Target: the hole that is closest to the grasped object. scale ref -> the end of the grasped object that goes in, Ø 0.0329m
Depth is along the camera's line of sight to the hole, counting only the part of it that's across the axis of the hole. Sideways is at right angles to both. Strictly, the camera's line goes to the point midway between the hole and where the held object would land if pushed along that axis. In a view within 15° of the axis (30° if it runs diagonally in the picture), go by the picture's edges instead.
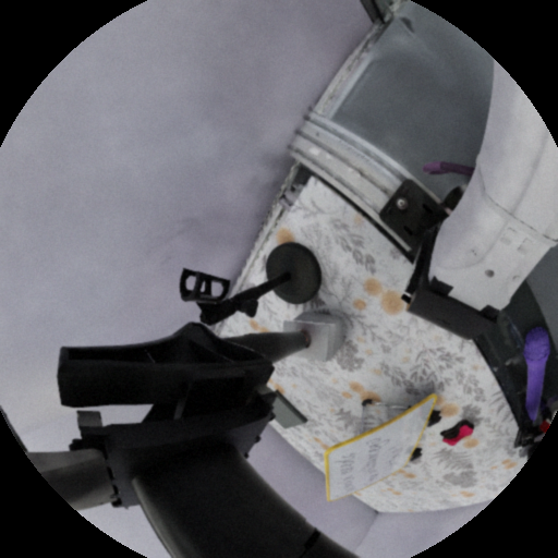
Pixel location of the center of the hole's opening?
(301, 339)

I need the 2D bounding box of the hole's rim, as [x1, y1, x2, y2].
[291, 329, 311, 350]

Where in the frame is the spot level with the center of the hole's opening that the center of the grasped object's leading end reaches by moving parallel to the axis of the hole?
(300, 340)

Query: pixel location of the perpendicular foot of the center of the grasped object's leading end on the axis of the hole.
(300, 339)

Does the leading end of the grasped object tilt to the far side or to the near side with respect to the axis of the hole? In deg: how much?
Near side, 1°
